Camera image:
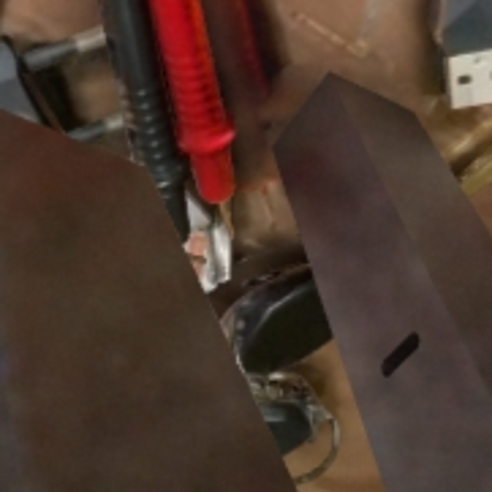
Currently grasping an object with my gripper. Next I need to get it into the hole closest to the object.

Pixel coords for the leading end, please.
[194, 277]
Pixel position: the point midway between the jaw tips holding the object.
[8, 237]
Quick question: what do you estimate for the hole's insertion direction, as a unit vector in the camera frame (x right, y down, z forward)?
[0.87, 0.39, 0.30]
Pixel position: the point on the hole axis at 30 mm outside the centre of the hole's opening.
[209, 284]
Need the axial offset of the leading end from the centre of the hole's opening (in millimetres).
33.6 mm
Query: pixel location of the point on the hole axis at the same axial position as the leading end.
[184, 275]
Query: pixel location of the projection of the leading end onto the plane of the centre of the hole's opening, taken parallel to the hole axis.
[414, 358]
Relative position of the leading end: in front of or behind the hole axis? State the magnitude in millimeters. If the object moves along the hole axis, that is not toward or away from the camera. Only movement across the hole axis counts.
in front, 2.9 mm
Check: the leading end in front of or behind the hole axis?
in front
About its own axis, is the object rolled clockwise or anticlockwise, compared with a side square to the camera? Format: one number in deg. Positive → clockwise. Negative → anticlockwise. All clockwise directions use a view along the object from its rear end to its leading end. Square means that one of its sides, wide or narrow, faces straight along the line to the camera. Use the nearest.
35
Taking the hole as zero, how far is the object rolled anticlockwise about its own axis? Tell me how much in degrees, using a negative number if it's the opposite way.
9
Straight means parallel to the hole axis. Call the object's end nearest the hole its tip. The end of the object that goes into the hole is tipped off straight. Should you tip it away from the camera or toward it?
toward
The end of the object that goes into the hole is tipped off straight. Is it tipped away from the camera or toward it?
away
